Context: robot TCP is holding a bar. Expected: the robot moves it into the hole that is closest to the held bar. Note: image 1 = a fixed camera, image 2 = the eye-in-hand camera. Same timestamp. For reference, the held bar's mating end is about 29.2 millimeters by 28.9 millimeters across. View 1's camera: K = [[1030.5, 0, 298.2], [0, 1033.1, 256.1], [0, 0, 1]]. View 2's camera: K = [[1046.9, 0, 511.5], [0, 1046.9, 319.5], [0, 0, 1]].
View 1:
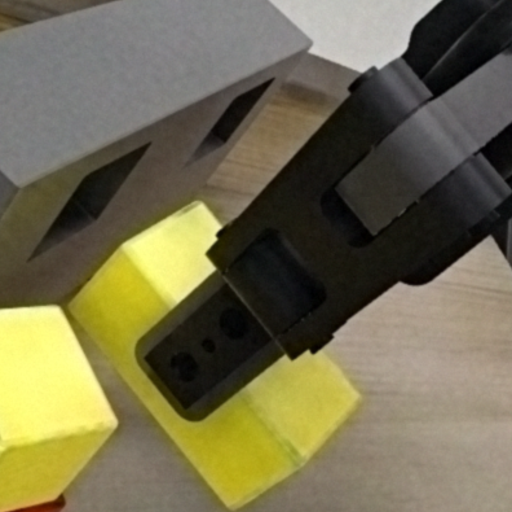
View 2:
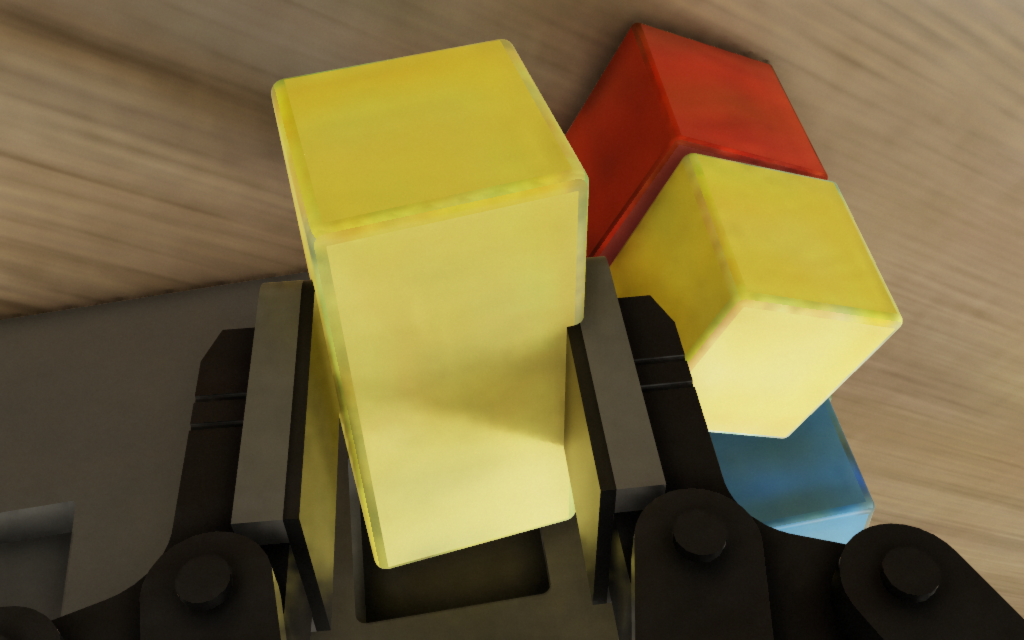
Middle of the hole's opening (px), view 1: (90, 200)
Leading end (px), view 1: (133, 251)
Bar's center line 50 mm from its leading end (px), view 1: (269, 417)
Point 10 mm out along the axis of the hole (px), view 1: (121, 229)
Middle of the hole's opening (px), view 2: (444, 520)
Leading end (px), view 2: (454, 468)
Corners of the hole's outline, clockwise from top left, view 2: (347, 456), (523, 427), (552, 592), (356, 625)
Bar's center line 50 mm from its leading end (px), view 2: (428, 206)
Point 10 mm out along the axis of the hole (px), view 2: (436, 490)
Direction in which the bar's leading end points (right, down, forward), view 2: [0.02, 0.70, 0.71]
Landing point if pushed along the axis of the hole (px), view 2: (465, 518)
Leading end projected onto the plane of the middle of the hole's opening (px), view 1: (83, 204)
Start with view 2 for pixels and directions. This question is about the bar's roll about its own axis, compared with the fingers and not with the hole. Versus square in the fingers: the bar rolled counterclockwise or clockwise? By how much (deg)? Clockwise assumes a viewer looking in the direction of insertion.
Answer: Counterclockwise, 12°
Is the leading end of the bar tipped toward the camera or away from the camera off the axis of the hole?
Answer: Toward
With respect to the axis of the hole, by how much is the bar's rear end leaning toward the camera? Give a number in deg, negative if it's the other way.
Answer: -6
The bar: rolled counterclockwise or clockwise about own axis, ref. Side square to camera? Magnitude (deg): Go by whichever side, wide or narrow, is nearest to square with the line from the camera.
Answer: Counterclockwise, 10°
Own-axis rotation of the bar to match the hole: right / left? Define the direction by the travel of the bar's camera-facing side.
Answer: Left
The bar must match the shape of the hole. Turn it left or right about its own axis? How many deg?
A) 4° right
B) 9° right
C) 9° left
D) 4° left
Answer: C
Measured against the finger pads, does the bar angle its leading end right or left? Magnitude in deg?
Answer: 0°
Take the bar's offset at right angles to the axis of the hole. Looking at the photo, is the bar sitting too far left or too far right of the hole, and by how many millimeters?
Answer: Too far right, 3 mm
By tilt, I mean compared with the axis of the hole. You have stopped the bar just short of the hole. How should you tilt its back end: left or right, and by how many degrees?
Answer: Left, 5°
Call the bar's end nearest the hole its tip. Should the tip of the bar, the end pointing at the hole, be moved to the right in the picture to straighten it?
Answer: Yes
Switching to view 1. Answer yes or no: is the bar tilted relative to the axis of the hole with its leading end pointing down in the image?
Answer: No
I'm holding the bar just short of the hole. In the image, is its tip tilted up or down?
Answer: Up
